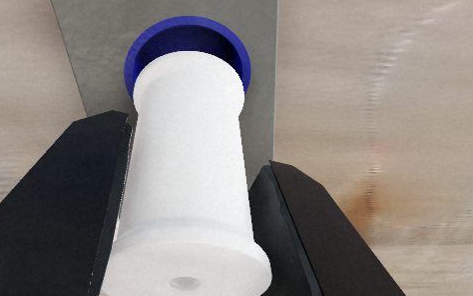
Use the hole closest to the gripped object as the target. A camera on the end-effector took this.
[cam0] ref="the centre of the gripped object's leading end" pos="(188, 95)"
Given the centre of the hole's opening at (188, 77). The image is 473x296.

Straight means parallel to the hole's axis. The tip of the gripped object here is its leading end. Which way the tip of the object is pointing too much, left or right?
It points too much to the right.
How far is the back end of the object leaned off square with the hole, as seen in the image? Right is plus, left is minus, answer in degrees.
-3°
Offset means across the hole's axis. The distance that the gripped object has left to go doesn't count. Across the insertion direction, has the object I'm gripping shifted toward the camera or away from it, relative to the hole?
It has shifted away from the camera.
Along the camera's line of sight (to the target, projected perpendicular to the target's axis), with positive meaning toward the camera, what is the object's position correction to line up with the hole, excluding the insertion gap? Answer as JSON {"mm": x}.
{"mm": 4.0}
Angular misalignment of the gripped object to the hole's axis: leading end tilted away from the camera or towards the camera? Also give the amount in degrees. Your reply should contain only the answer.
towards, 9 degrees
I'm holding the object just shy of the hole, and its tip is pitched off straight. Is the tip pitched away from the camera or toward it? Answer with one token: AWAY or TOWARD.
TOWARD
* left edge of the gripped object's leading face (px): (134, 97)
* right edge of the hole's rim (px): (242, 73)
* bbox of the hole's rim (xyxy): [132, 24, 242, 121]
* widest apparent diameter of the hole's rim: 110 px
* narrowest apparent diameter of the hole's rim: 96 px
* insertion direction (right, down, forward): [-0.05, -0.52, 0.85]
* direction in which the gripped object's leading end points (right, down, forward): [0.00, -0.65, 0.76]
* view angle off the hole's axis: 29 degrees
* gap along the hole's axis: 3.5 mm
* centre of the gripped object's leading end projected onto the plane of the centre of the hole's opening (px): (188, 89)
